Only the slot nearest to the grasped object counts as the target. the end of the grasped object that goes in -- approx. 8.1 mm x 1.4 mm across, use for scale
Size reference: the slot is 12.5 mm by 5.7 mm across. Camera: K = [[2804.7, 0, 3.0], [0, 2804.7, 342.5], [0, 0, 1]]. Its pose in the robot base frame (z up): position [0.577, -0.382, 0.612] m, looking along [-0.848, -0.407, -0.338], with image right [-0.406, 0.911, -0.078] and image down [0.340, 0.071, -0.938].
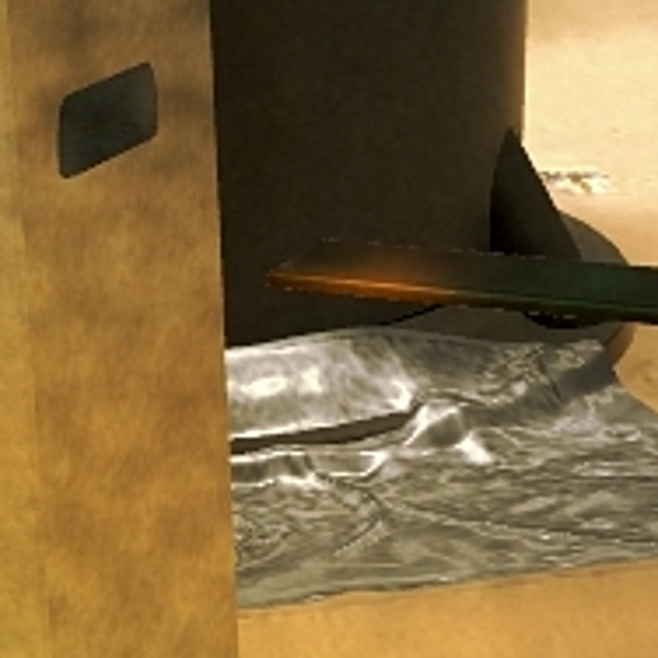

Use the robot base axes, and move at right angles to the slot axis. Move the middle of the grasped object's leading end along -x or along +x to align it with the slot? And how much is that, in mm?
2.6 mm +x

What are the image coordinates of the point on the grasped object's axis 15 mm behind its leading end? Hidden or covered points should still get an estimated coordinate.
[498, 277]

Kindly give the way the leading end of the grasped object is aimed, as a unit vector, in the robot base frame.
[-0.17, -0.98, -0.05]

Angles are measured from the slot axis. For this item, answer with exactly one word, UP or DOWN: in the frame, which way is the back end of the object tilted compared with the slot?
UP

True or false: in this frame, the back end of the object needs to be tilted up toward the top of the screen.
False

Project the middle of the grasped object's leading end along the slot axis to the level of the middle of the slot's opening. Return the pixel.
[138, 240]

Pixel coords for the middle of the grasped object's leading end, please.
[292, 261]

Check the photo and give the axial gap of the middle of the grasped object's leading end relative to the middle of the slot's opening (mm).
12.2

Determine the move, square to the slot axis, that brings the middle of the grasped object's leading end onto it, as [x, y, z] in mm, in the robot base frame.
[2.6, -0.5, 9.5]

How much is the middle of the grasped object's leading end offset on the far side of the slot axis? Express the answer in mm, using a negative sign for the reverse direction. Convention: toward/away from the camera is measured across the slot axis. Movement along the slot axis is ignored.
5.7

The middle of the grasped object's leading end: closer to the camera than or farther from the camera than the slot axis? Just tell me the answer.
Farther

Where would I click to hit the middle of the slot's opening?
[108, 119]

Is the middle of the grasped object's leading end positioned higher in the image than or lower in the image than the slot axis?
Lower

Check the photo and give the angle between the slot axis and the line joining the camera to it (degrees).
57

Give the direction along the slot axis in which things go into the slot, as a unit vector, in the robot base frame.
[-0.19, -0.98, 0.00]
